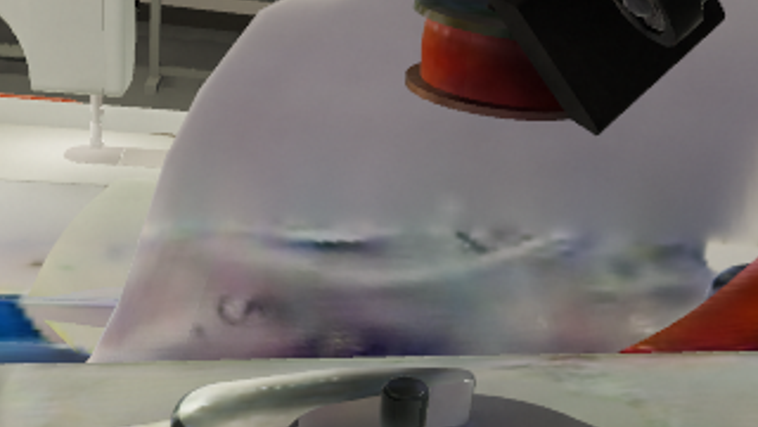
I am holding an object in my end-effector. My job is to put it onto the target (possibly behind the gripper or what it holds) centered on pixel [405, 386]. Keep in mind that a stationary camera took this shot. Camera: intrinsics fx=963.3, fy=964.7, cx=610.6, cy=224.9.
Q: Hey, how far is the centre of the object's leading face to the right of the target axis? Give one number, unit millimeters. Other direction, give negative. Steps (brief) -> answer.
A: Bottom at (501, 91), target at (405, 386)
Gap along the axis ≈ 34.9 mm
Pushed straight on, it lands at (466, 370)
Its miss has a component of 58.0 px to the right
Scale that way ≈ 8.44 px/mm
Offset = 58.0 / 8.44 = 6.9 mm
Answer: 6.9
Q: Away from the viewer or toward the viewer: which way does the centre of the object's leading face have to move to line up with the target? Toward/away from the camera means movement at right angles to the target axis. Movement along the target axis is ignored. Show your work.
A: Bottom at (501, 91), target at (405, 386)
Gap along the axis ≈ 34.9 mm
Pushed straight on, it lands at (466, 370)
Its miss has a component of 21.3 px away from the viewer
Scale that way ≈ 3.98 px/mm
Offset = 21.3 / 3.98 = 5.4 mm
Answer: Toward
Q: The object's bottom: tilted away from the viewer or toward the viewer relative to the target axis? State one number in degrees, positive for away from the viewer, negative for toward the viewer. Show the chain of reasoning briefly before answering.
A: If it were straight, the object would be seen about 79° from end-on
It's seen about 75° from end-on
Its top leans 79 - 75 = 4° toward the viewer, so its bottom points away from the viewer
Answer: 4
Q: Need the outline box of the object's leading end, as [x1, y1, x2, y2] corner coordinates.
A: [405, 66, 596, 121]
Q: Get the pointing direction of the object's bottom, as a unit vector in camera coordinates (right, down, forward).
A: [-0.15, 0.91, 0.38]
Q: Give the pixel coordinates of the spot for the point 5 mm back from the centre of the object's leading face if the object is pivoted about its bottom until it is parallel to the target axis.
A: (507, 47)
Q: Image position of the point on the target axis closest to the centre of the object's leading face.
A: (437, 92)
